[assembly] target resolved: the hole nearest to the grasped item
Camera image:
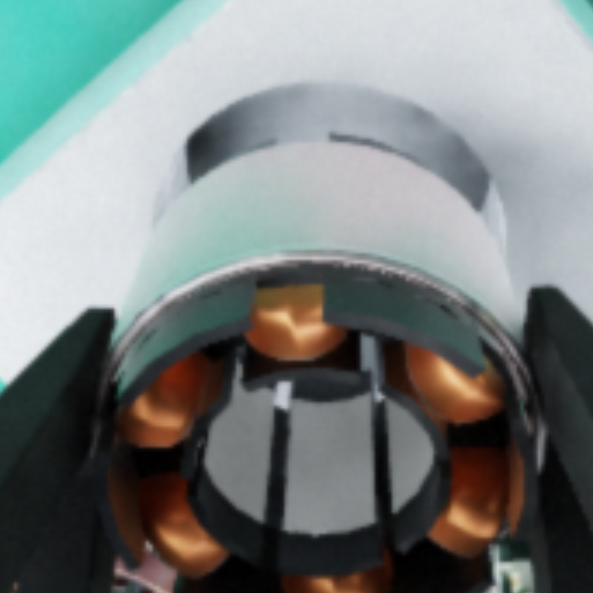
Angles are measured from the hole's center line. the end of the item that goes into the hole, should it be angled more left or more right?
right

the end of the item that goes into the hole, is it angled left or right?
left

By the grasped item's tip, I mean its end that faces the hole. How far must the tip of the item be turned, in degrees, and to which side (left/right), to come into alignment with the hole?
2 degrees, right

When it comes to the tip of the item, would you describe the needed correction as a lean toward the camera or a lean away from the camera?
Toward

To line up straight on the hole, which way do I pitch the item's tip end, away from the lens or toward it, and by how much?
Toward the lens, 5°
